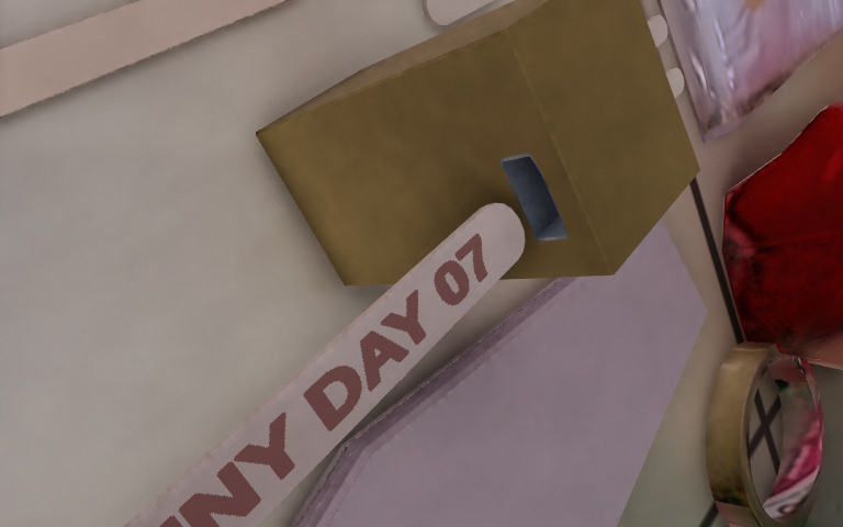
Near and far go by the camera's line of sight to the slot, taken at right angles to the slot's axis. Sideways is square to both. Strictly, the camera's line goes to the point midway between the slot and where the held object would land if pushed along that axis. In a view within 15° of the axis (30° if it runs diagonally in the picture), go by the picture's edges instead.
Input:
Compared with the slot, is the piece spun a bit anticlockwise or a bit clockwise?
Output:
anticlockwise
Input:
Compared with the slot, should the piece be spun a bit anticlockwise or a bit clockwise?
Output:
clockwise
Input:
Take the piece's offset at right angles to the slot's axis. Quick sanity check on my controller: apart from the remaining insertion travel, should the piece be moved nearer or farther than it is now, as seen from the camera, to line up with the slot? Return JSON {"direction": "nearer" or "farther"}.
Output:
{"direction": "nearer"}
